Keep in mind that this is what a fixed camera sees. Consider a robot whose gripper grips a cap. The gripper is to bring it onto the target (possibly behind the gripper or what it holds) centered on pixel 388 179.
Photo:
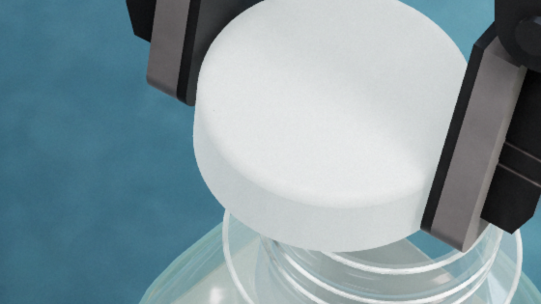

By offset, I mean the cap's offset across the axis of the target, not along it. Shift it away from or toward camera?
Toward
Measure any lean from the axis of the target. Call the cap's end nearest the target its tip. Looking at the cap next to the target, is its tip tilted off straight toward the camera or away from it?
Its tip is tilted off away from the camera.
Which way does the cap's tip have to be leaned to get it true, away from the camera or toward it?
Toward
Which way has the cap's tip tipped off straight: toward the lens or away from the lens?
Away from the lens, by 2.5°.
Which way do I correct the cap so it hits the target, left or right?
right
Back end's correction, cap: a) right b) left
a
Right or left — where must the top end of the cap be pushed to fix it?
It must be pushed to the right.
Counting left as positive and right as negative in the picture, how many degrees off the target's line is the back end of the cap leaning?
1.9°
